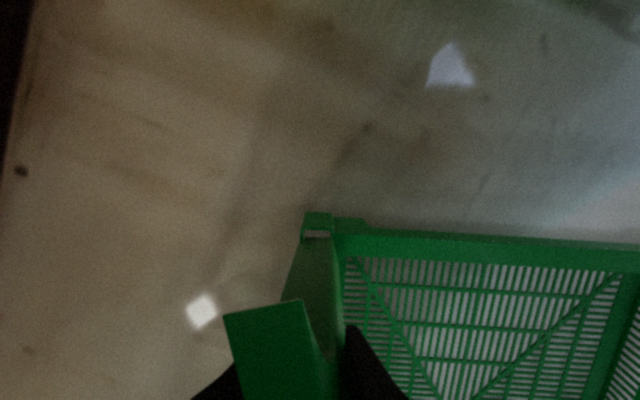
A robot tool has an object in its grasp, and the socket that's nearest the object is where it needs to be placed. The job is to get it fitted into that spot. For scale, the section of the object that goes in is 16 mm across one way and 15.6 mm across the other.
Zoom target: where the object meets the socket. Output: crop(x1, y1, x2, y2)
crop(260, 190, 400, 330)
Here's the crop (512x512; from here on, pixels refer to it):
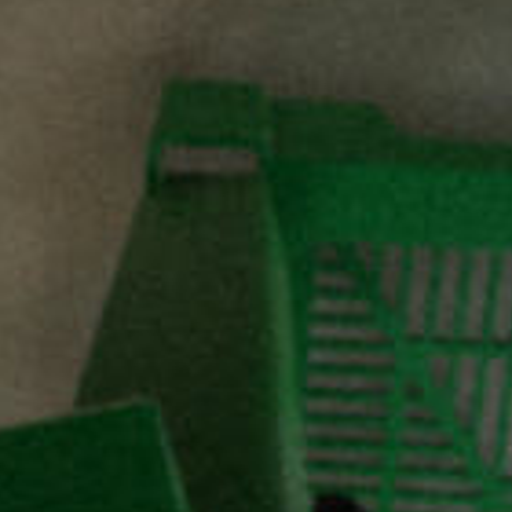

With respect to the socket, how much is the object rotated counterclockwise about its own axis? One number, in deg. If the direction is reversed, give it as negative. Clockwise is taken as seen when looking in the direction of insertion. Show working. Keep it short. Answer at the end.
Across its leading end, its midline runs from (168, 237) to (266, 217)
Matched to the socket, that would run from (167, 224) to (267, 230)
So it's rolled about 16° counterclockwise
So: +16

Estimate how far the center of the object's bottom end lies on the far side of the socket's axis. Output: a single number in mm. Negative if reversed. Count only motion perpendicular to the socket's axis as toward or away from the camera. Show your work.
Leading end at (217, 227), socket at (206, 195)
Gap along the axis ≈ 2.0 mm
Pushed straight in, it lands at (217, 221)
Its miss has a component of 25.5 px farther from the camera
Scale that way ≈ 5.83 px/mm
Offset = 25.5 / 5.83 = 4.4 mm
So: +4.4

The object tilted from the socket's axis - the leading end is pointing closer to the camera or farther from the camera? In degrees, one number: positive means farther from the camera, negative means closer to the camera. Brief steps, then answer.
If it were straight, the object would be seen about 26° from end-on
It's seen about 15° from end-on
Its tail end leans 26 - 15 = 11° closer to the camera, so its leading end points farther from the camera
So: +11
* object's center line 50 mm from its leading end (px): (207, 339)
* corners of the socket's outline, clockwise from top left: (156, 143), (261, 150), (254, 245), (152, 238)
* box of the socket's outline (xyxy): [152, 143, 261, 245]
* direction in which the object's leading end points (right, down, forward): [0.02, -0.13, 0.99]
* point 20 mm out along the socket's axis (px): (200, 254)
